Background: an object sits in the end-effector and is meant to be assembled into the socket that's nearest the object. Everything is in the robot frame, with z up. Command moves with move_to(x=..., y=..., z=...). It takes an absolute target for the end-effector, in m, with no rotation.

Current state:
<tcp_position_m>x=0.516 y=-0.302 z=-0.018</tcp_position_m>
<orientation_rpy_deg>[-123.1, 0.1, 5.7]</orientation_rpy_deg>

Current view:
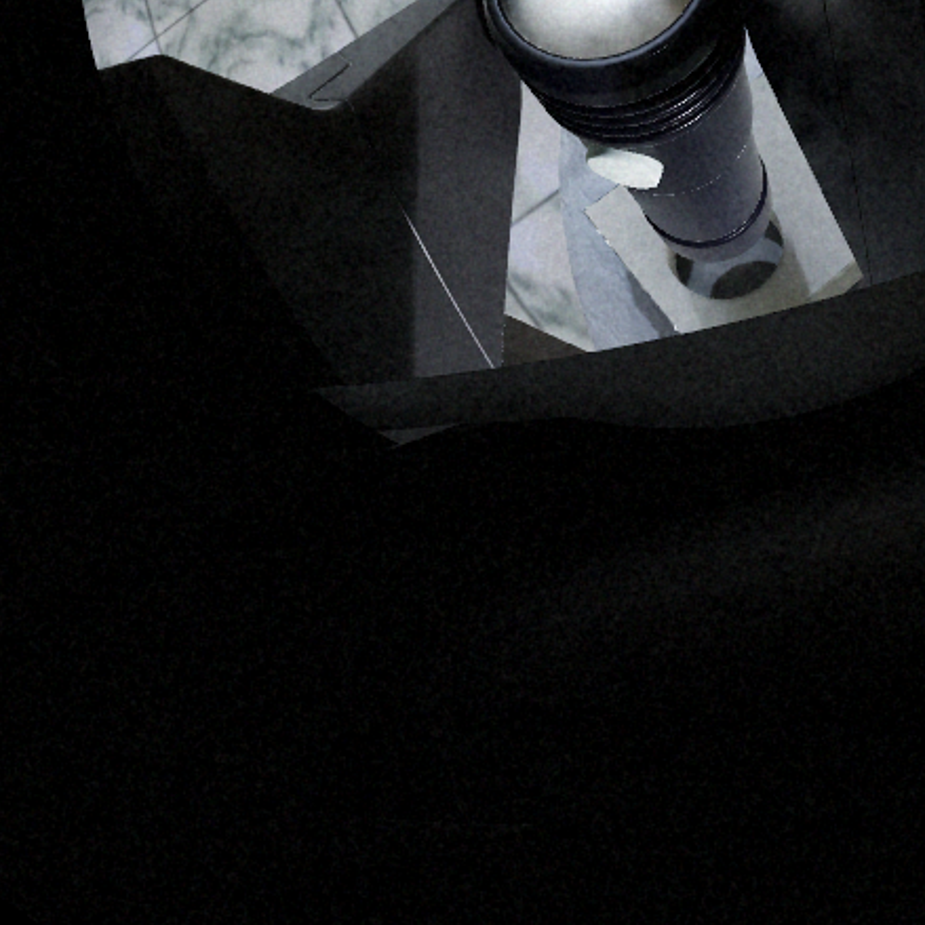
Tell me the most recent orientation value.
[-123.1, 0.1, 5.7]
